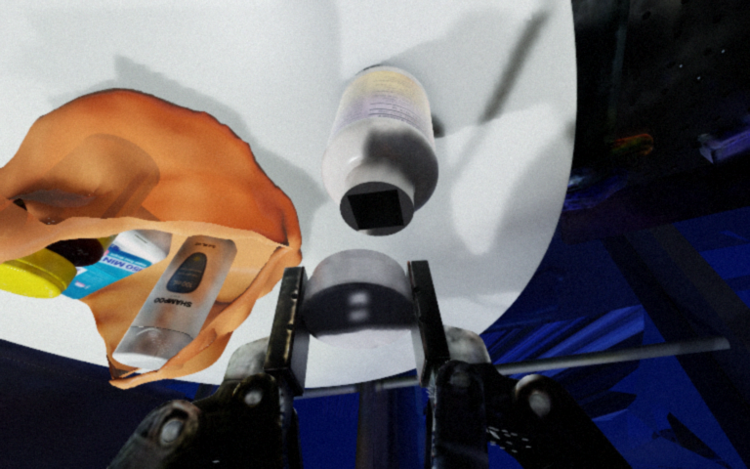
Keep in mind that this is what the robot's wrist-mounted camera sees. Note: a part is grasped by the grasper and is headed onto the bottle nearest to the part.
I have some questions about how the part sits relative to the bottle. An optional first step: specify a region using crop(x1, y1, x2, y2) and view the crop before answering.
crop(220, 110, 470, 360)
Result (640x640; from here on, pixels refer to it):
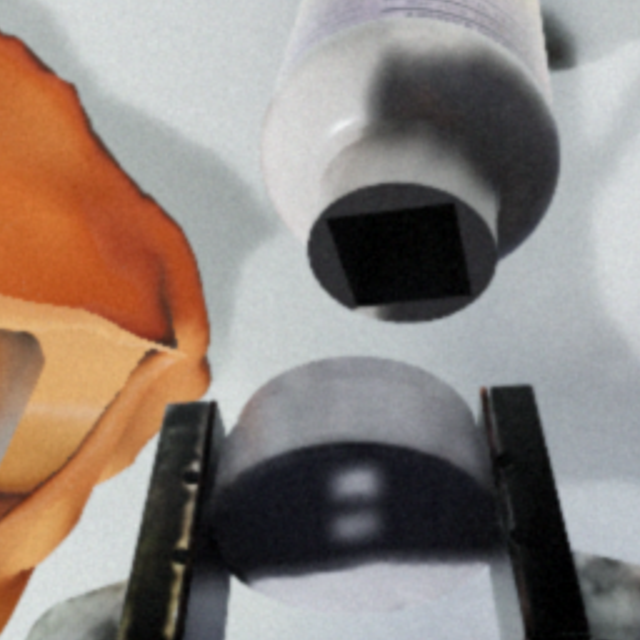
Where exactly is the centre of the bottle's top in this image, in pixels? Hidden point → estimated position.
(401, 259)
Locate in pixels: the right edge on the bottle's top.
(497, 268)
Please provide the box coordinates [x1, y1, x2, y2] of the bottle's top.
[307, 182, 497, 323]
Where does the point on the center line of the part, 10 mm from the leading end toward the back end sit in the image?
(356, 499)
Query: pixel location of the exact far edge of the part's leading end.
(352, 517)
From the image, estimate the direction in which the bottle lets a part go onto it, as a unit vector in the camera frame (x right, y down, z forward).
[0.06, -0.73, 0.68]
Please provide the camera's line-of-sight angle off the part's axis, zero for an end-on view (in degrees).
49
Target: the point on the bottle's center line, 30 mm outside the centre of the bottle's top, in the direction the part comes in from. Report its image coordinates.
(390, 403)
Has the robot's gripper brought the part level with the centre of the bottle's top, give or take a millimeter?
no
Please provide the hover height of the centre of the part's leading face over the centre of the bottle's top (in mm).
30.8
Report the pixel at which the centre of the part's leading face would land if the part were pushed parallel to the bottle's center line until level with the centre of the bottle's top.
(373, 297)
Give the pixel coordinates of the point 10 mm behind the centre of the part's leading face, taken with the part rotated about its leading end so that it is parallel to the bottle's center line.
(350, 504)
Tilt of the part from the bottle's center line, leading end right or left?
left
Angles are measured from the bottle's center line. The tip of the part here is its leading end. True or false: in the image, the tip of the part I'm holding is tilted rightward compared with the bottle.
False
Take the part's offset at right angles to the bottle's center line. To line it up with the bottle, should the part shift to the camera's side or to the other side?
the camera's side
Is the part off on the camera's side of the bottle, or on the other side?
the other side
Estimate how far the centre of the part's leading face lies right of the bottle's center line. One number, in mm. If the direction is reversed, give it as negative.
-4.2
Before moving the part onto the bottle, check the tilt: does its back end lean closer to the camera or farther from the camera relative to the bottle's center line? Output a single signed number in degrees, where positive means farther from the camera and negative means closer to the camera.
-8
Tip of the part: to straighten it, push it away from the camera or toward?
Toward
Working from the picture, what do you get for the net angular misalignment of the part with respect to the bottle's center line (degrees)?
9
